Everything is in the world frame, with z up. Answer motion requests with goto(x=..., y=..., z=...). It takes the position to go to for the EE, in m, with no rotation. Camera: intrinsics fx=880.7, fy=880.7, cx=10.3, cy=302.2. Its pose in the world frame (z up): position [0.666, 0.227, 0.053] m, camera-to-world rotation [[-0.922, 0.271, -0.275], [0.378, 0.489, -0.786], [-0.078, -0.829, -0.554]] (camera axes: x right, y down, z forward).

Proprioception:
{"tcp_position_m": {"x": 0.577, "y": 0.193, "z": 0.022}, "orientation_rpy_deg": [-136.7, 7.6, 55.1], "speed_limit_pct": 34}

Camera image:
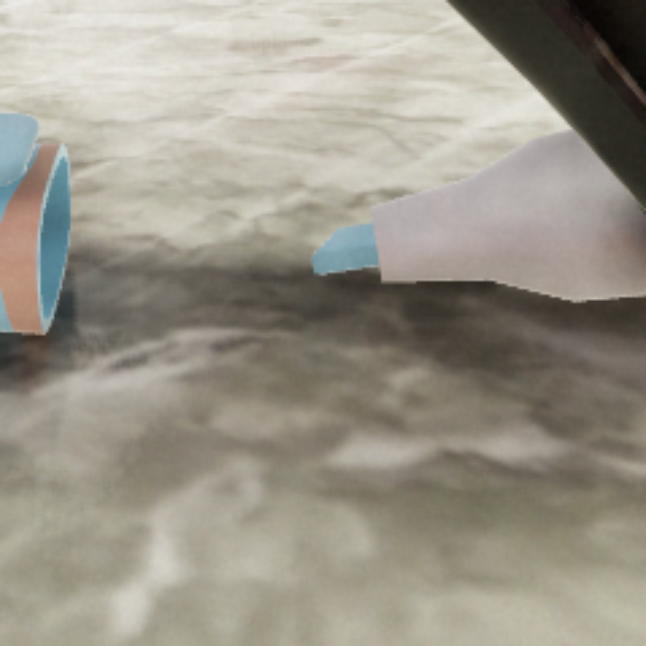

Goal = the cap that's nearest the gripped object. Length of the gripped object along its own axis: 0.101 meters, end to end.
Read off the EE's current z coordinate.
0.022
